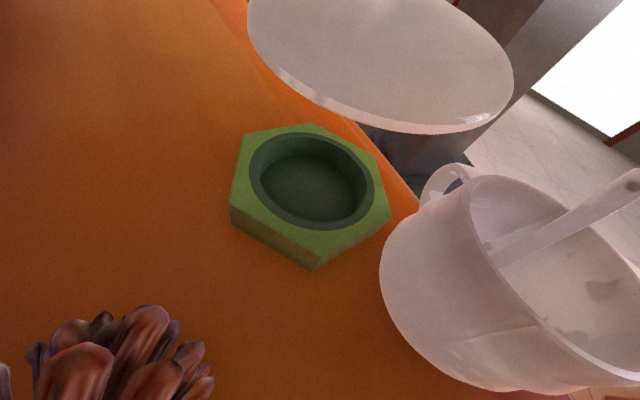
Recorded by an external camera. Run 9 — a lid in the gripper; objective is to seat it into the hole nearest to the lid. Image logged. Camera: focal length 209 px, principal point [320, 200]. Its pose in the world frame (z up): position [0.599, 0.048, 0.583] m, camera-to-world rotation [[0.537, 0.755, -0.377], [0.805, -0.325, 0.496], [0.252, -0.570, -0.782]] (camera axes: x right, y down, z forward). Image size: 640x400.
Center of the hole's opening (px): [315, 173]
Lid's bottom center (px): [381, 42]
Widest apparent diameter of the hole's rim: 112 px
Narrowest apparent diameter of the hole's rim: 80 px
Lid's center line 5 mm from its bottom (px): [388, 21]
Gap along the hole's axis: 86 mm
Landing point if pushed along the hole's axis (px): [314, 203]
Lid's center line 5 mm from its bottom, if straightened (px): [389, 21]
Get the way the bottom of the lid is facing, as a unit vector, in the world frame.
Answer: [-0.06, 0.15, -0.99]
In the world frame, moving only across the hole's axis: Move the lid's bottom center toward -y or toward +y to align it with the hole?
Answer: +y
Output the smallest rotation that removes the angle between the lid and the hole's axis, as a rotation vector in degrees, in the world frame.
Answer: [-9, -3, 0]
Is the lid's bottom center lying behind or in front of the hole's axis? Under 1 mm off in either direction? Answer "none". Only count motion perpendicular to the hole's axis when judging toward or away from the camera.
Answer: In front
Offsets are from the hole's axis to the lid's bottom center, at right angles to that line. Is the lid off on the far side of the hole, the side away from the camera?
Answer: No
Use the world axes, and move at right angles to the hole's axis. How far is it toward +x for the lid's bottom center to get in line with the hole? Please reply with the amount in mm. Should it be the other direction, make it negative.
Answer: -21
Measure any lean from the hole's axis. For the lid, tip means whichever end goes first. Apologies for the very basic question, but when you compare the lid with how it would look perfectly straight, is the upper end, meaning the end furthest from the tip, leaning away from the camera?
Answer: No
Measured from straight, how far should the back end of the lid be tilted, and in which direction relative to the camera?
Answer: 9°, away from the camera
